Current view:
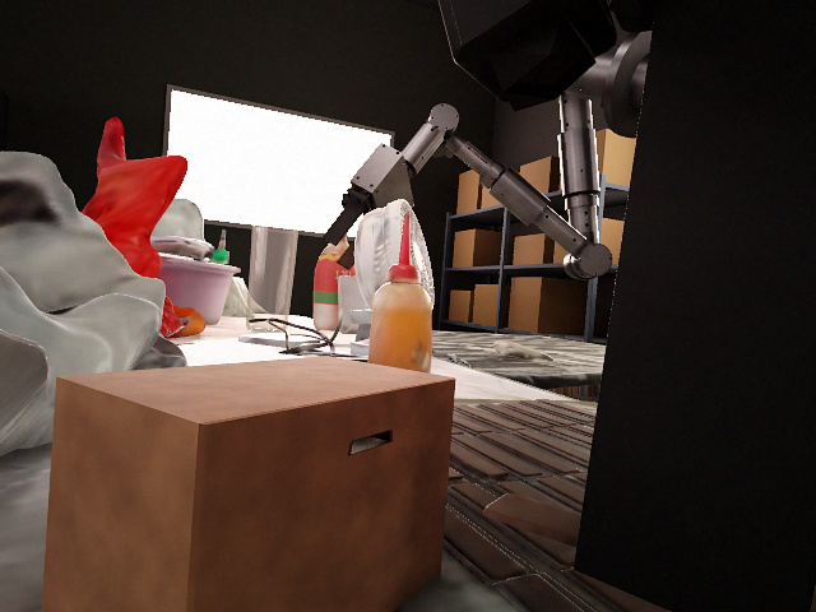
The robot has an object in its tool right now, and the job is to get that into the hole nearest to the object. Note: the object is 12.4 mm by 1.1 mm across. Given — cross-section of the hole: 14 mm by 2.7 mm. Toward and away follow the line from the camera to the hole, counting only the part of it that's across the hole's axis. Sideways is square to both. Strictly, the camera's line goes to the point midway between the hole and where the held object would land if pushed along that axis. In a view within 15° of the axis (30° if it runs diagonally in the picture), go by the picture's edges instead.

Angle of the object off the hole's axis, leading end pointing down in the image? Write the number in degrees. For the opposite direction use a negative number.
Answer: 0

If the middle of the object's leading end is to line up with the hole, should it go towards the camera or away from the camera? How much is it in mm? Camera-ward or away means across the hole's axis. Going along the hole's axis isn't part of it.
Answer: away, 0.7 mm
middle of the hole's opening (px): [372, 441]
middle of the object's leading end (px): [493, 501]
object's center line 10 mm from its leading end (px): [547, 518]
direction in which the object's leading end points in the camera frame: [-0.82, -0.08, 0.56]
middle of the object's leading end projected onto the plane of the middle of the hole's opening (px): [364, 461]
